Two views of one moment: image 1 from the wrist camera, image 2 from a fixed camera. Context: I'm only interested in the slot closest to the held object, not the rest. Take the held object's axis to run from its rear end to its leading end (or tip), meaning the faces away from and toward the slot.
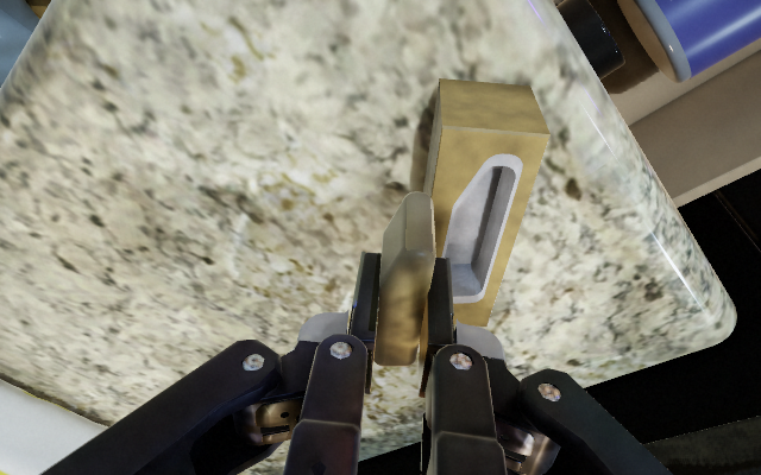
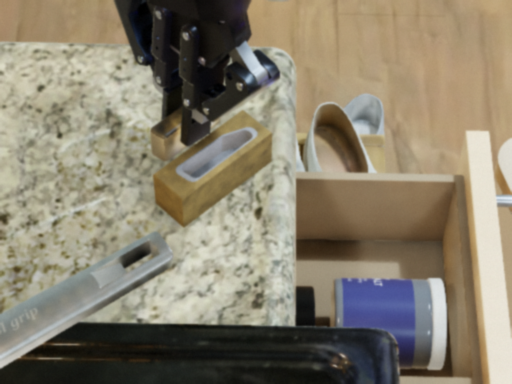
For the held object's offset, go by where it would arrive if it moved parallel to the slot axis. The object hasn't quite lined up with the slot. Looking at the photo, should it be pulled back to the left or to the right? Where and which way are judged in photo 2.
It should be pulled back to the right.
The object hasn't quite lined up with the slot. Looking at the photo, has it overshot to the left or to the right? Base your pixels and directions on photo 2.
It has overshot to the left.
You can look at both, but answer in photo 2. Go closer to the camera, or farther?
Closer.
